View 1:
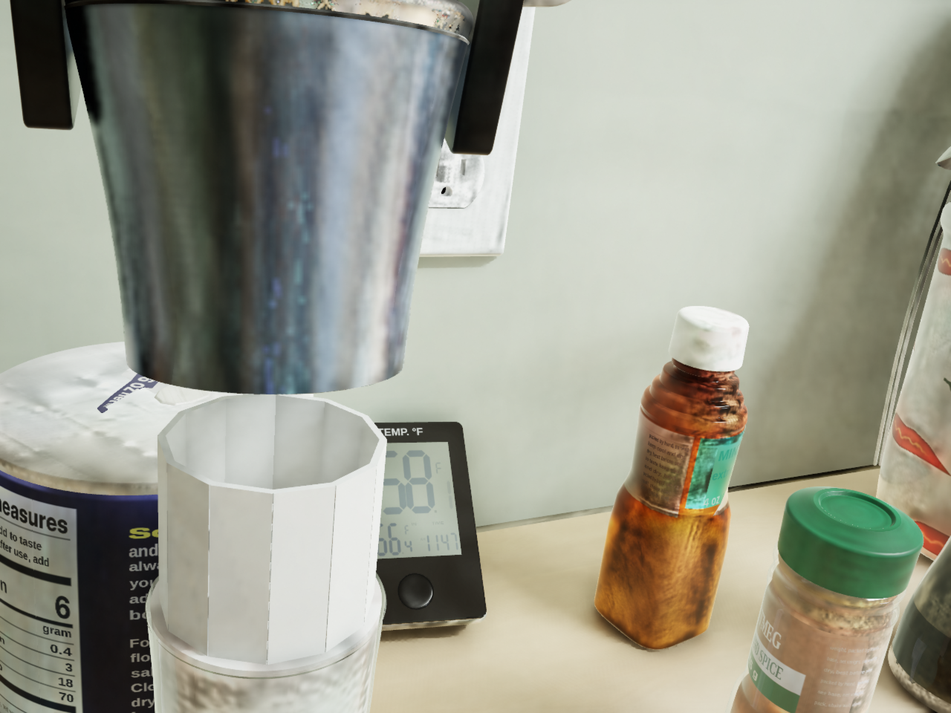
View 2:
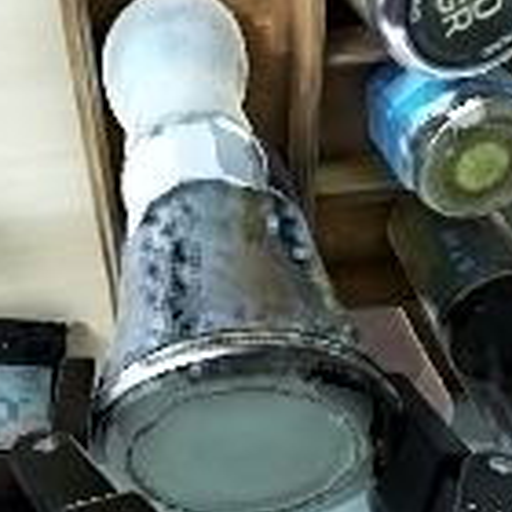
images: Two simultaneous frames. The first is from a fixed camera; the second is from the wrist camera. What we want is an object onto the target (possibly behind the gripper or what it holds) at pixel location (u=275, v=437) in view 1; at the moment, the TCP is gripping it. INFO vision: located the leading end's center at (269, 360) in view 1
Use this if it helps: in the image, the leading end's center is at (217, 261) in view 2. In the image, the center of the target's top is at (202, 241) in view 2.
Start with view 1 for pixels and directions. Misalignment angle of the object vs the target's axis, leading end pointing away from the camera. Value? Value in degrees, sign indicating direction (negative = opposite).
-9

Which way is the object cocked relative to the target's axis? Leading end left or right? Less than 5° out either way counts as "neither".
neither

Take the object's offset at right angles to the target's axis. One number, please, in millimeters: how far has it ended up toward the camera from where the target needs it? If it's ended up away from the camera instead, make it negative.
+4.6 mm

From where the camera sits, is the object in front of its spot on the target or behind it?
in front
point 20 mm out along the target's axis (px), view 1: (278, 337)
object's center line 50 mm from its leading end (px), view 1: (273, 64)
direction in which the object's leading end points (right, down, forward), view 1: [-0.06, 0.97, 0.22]
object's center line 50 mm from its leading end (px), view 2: (235, 414)
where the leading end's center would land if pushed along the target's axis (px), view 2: (211, 228)
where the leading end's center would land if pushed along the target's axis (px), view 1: (266, 448)
